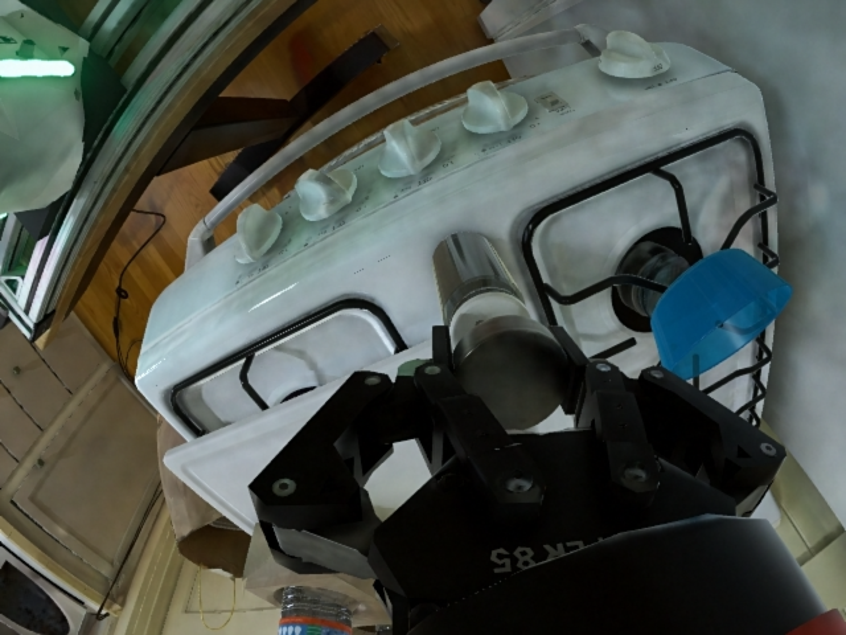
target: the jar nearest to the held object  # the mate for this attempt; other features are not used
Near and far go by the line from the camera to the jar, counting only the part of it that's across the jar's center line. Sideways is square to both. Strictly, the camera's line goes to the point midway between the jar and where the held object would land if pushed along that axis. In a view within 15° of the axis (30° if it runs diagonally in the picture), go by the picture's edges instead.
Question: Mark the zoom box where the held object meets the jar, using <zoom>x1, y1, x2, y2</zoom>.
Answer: <zoom>370, 200, 580, 410</zoom>
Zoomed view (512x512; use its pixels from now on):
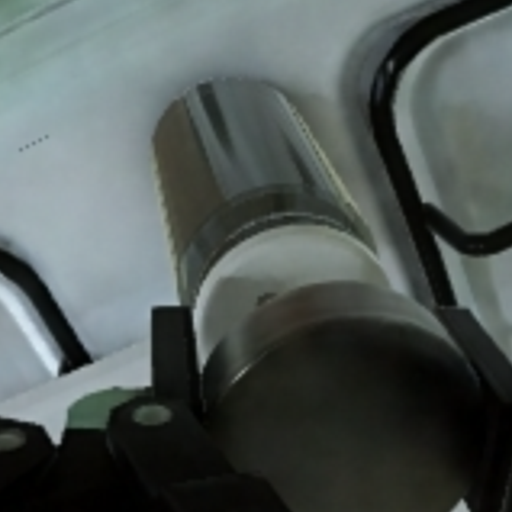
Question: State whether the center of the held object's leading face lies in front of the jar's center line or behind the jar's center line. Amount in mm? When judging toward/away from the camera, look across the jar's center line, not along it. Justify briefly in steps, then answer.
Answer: Leading end at [329, 407], jar at [298, 329]
Gap along the axis ≈ 34.6 mm
Pushed straight on, it lands at [288, 296]
Its miss has a component of 33.9 px toward the viewer
Scale that way ≈ 4.43 px/mm
Offset = 33.9 / 4.43 = 7.7 mm
Answer: 7.7 mm in front
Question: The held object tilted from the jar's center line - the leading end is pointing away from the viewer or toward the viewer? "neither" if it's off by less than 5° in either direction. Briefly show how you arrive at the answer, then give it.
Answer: If it were straight, the held object would be seen about 39° from end-on
It's seen about 32° from end-on
Its tail end leans 39 - 32 = 7° toward the viewer, so its leading end points away from the viewer
Answer: away
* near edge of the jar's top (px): [266, 244]
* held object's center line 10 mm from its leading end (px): [342, 440]
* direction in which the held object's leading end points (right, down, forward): [-0.01, -0.38, 0.92]
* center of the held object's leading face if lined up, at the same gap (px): [340, 442]
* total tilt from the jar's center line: 8°
